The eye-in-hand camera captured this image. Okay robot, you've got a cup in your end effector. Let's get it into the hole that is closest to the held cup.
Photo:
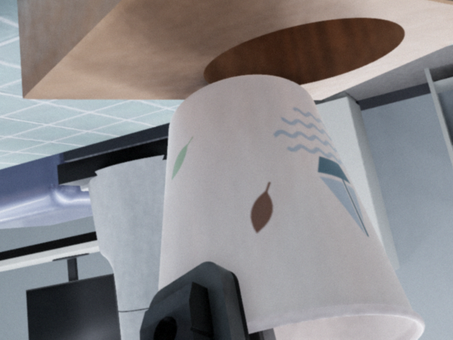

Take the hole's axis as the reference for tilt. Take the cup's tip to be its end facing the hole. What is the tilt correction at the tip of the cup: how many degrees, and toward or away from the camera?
22° toward the camera
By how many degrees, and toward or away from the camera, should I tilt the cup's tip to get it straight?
22 degrees, toward the camera.
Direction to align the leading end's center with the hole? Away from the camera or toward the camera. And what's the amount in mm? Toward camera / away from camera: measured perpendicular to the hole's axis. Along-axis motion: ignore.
Toward, 17.6 mm
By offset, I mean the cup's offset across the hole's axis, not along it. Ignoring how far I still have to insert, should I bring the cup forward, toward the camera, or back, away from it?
I should bring it forward.
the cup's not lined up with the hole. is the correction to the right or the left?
to the right
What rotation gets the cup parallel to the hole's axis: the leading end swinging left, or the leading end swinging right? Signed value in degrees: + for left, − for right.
-2
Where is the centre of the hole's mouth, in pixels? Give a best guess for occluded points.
(303, 59)
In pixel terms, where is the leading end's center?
(242, 118)
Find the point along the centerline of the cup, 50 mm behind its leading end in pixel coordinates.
(269, 257)
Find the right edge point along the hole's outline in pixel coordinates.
(403, 39)
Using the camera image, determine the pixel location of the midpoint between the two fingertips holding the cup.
(209, 318)
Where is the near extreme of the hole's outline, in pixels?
(304, 24)
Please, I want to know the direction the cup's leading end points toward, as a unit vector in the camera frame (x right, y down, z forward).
[-0.17, -0.75, 0.65]
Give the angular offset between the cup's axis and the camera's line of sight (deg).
56 deg
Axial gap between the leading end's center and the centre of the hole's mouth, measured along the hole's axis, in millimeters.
11.5 mm
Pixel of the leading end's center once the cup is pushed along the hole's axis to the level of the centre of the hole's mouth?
(236, 87)
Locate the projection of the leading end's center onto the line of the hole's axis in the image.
(311, 93)
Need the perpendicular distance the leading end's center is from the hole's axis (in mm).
30.0 mm
